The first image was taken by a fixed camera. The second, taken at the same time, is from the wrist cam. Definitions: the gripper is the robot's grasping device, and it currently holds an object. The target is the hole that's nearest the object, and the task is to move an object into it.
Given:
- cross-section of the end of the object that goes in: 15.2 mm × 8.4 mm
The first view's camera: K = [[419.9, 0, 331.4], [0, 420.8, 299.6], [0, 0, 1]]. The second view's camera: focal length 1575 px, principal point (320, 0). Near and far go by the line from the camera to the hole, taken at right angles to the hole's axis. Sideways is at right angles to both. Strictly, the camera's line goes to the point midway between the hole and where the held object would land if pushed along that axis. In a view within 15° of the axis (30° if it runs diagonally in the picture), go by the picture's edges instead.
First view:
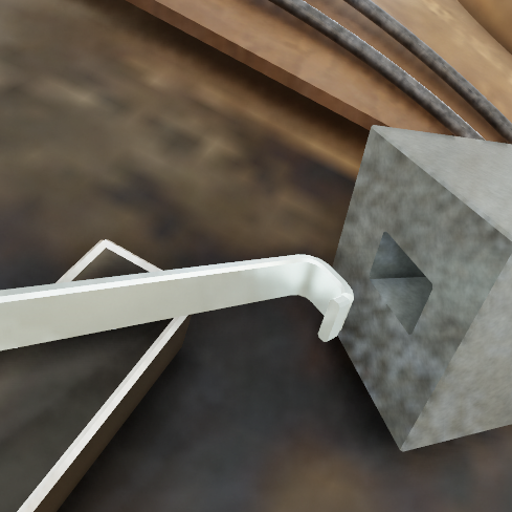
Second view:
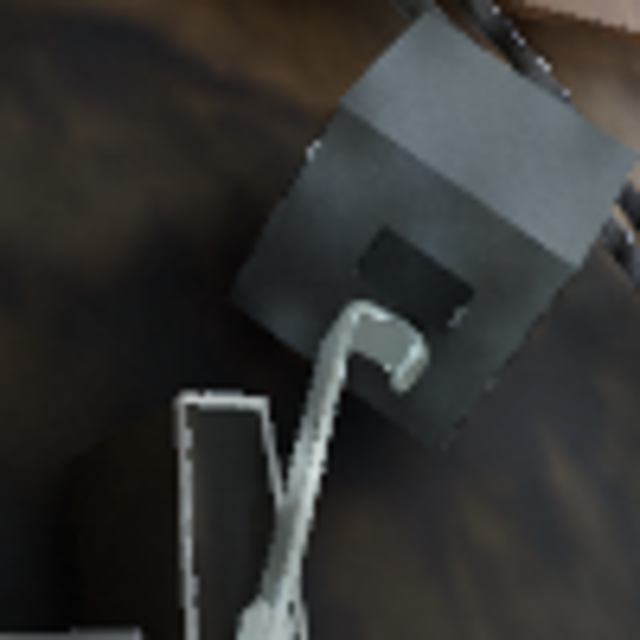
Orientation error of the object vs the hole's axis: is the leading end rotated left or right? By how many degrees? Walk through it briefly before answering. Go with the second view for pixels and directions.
Leading end at (379, 330)
50 mm back along its center line: (331, 566)
If it were straight, that would be at (236, 529)
The difference has a component of 98.3 px right
At about 7.75 px/mm, that's 98.3 / 7.75 = 12.7 mm
Its back end leans asin(12.7 / 50) = 15° that way, so its leading end points left
Answer: left, 15°
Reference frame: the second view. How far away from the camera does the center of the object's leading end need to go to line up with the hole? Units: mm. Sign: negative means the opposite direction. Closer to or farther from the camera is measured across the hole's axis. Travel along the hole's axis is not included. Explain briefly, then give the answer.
The second view: leading end at (379, 330), hole at (413, 281)
The first view: leading end at (333, 292), hole at (397, 281)
Let g be the gap along the axis, d the offset away from the second view's camera, and s the offset to the right in the second view
s ≈ 0.1 mm
In the second view it looks 9.6 mm out along the axis: 0.61 g + 0.79 d = 9.6
In the first view it looks 1.5 mm across the axis (down is positive): 0.77 d + 0.63 s = 1.5
Solving: g = 13.3 mm, d = 1.9 mm
Answer: -1.9
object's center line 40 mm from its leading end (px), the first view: (88, 341)
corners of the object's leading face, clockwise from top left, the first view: (320, 254), (361, 293), (346, 330), (309, 290)
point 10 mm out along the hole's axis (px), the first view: (351, 283)
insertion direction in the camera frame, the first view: [0.90, -0.06, 0.43]
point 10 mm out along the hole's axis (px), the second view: (391, 312)
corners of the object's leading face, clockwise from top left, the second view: (357, 295), (425, 329), (400, 365), (333, 331)
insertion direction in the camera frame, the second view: [0.41, -0.35, 0.84]
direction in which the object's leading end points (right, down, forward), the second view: [0.16, -0.43, 0.89]
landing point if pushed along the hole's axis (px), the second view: (409, 288)
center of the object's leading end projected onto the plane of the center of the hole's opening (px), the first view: (394, 288)
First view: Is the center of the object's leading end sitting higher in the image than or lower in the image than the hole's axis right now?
lower
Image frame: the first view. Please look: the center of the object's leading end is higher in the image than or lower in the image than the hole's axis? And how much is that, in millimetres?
lower, 1.5 mm
